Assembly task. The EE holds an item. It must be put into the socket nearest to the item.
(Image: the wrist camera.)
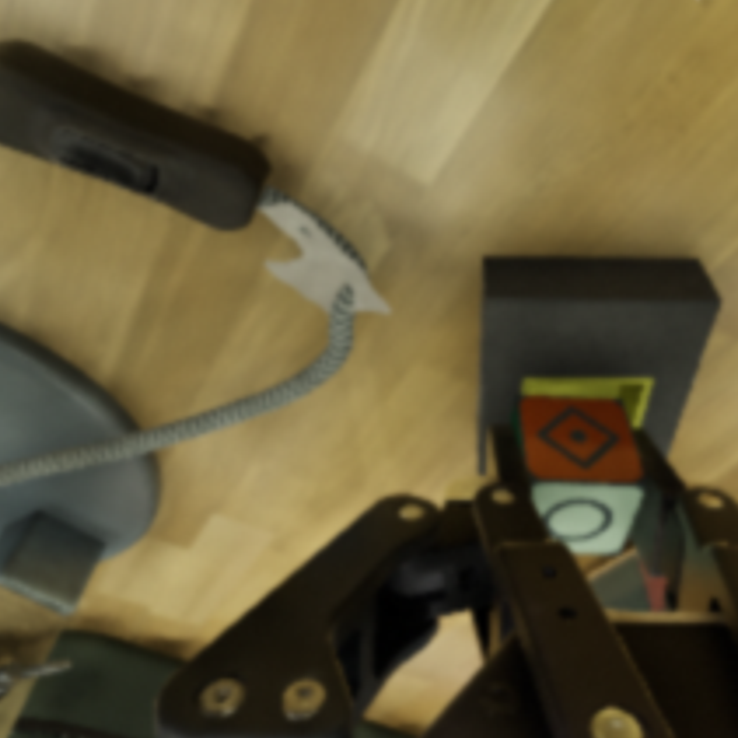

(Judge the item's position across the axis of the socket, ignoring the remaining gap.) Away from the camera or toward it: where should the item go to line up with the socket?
Away from it
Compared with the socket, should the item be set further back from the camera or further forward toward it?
Further back
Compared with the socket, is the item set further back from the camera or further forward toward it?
Further forward
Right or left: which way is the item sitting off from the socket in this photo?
left
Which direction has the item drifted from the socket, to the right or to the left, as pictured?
It has drifted to the left.
